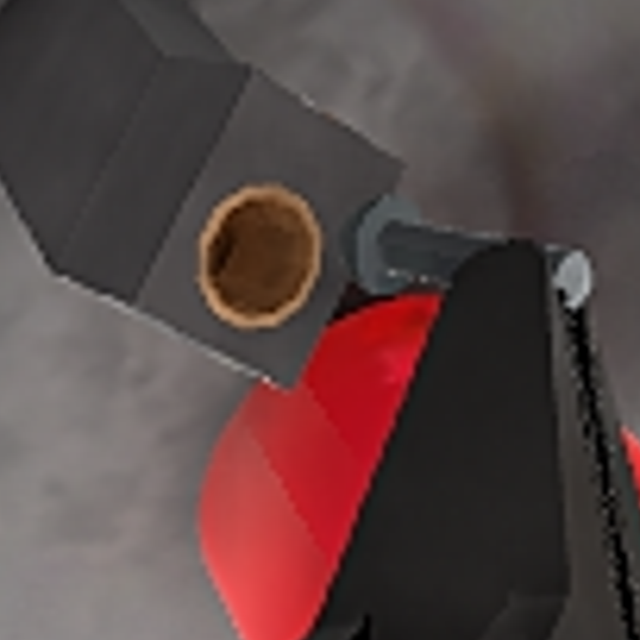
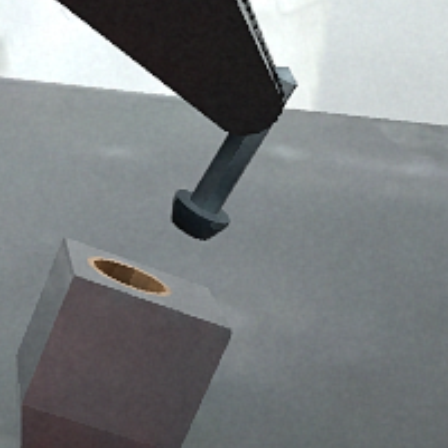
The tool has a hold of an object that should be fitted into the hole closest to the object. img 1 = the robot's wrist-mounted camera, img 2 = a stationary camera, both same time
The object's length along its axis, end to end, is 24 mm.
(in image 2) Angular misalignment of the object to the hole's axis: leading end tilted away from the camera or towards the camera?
Away
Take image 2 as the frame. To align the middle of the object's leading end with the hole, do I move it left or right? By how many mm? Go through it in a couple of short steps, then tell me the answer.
Leading end at (188, 231), hole at (129, 276)
Gap along the axis ≈ 8.5 mm
Pushed straight in, it lands at (161, 292)
Its miss has a component of 35.8 px right
Scale that way ≈ 7.94 px/mm
Offset = 35.8 / 7.94 = 4.5 mm
So: Left, 4.5 mm
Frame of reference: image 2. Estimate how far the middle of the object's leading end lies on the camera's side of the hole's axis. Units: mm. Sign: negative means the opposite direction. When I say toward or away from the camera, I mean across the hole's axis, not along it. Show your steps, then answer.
Image 2: leading end at (188, 231), hole at (129, 276)
Image 1: leading end at (358, 238), hole at (260, 256)
Let g be the gap along the axis, d the offset away from image 2's camera, and s the offset to the right in image 2
s ≈ 4.5 mm
In image 2 it looks 7.9 mm out along the axis: 0.97 g + 0.24 d = 7.9
In image 1 it looks 6.7 mm out along the axis: 0.46 g - 0.8 d + 0.38 s = 6.7
Solving: g = 8.5 mm, d = -1.4 mm
So: 1.4
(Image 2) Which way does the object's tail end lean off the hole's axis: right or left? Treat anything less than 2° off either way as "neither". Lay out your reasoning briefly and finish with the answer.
Leading end at (188, 231)
20 mm back along its center line: (271, 93)
If it were straight, that would be at (253, 80)
The difference has a component of 21.8 px right
At about 8.46 px/mm, that's 21.8 / 8.46 = 2.6 mm
Its tail end leans asin(2.6 / 20) = 7° that way, so its leading end points left
So: Right
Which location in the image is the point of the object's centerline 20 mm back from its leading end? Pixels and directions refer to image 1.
(546, 276)
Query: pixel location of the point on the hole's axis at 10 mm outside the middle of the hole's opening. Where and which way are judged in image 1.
(319, 275)
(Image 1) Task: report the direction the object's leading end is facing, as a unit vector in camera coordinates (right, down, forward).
[-0.71, -0.15, 0.69]
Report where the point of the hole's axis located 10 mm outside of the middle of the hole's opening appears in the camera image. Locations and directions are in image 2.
(159, 204)
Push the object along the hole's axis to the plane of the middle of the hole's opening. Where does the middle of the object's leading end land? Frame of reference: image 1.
(306, 225)
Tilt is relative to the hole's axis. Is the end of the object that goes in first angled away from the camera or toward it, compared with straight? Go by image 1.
toward
